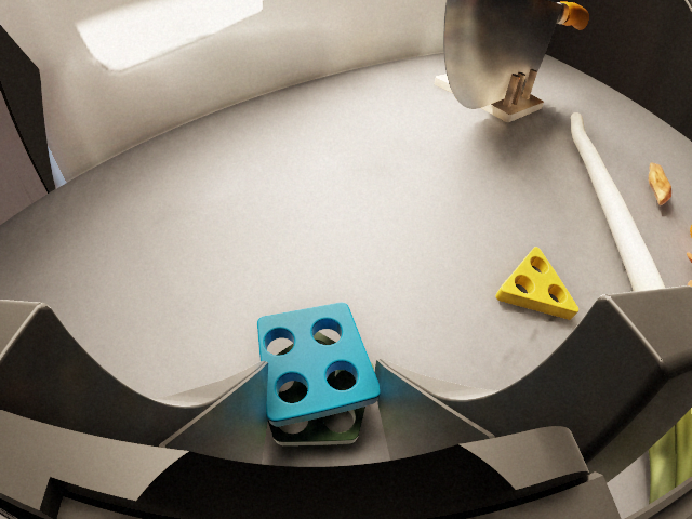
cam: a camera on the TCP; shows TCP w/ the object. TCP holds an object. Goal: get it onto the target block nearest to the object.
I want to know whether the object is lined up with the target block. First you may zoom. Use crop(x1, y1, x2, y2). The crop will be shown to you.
crop(190, 260, 400, 470)
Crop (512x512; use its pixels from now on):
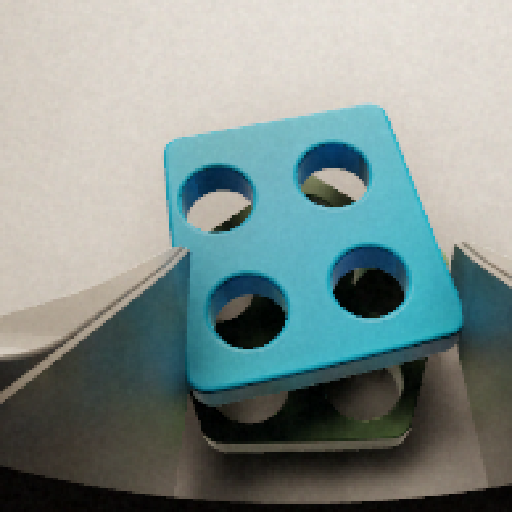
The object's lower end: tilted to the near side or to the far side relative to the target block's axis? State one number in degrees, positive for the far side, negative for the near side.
-1
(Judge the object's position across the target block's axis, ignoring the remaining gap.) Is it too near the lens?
No
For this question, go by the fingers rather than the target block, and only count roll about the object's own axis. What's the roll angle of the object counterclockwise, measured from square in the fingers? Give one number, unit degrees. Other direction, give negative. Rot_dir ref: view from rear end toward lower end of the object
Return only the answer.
13
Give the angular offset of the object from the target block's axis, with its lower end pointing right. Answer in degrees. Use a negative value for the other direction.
1
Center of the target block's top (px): [303, 311]
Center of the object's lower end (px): [298, 256]
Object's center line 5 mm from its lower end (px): [297, 243]
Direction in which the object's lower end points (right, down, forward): [-0.05, 0.66, 0.75]
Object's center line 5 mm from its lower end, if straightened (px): [297, 244]
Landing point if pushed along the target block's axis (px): [299, 269]
